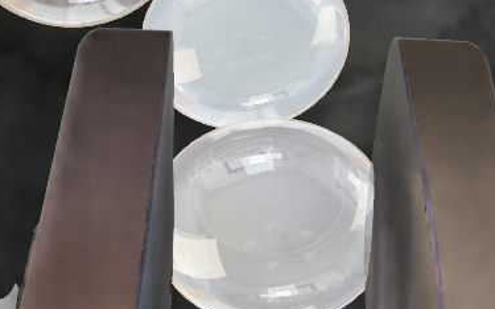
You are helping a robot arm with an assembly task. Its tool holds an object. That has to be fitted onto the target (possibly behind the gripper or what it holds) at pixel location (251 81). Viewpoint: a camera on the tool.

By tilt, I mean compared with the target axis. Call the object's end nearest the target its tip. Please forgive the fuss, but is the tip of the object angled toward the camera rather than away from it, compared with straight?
No
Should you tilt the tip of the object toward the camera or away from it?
toward
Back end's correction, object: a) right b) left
a
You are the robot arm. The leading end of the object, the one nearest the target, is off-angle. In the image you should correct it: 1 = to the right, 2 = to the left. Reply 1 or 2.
2
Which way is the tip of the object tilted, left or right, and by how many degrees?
Right, 5 degrees
